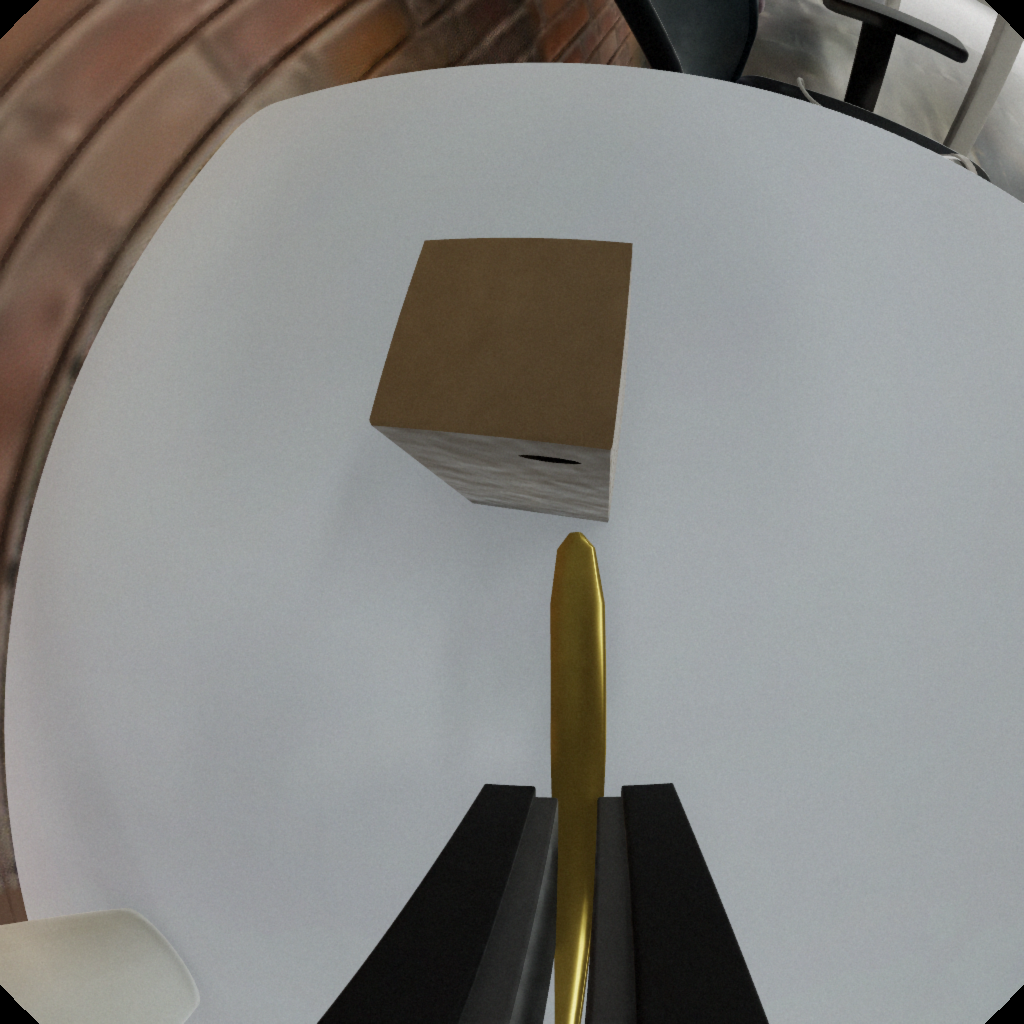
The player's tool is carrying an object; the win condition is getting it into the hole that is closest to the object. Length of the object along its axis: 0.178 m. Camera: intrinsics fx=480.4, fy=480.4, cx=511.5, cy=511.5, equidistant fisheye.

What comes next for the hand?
Swing the object's rear end 11 degrees to the left and 2 degrees away from the viewer, pivoting on its leading end. Shift the object 4.5 mm to the left and 5.7 mm toward the viewer. Then slide it straight in.
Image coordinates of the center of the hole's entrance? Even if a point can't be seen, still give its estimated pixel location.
(549, 459)
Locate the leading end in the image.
(575, 532)
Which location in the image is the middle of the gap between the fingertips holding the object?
(576, 875)
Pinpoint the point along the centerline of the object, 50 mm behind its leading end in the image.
(575, 893)
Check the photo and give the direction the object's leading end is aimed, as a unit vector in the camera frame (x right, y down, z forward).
[-0.01, -0.98, 0.21]
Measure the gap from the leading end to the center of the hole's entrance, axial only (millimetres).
7.4 mm
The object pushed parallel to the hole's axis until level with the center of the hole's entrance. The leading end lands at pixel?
(584, 477)
